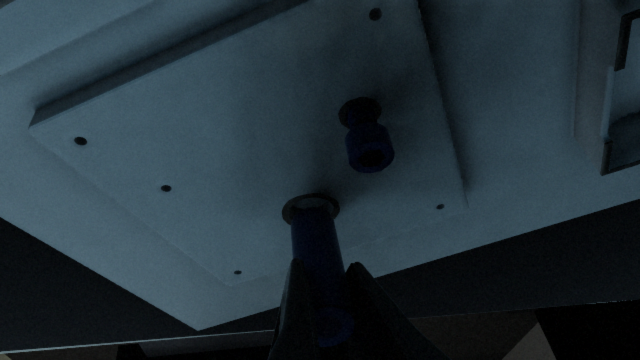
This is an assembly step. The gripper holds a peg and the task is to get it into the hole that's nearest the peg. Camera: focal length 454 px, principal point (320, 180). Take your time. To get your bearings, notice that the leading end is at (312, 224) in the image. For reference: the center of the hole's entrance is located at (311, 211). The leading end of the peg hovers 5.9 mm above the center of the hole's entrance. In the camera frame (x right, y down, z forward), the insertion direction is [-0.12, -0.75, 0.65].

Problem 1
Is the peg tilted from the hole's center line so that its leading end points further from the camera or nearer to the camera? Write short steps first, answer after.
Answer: If it were straight, the peg would be seen about 55° from end-on
It's seen about 35° from end-on
Its back end leans 55 - 35 = 20° nearer to the camera, so its leading end points further from the camera
=> Further
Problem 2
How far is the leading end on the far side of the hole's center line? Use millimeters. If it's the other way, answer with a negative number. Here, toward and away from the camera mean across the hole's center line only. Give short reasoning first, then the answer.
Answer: Leading end at (312, 224), hole at (311, 211)
Gap along the axis ≈ 5.9 mm
Pushed straight in, it lands at (310, 212)
Its miss has a component of 0.1 px further from the camera
Scale that way ≈ 1.59 px/mm
Offset = 0.1 / 1.59 = 0.1 mm
=> 0.1
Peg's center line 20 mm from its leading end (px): (317, 259)
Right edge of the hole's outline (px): (334, 208)
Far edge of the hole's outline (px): (313, 224)
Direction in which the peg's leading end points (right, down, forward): [-0.10, -0.48, 0.87]
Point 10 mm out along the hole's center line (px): (314, 233)
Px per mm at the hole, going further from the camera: 1.6
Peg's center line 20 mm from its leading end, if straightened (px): (318, 273)
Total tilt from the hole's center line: 20°
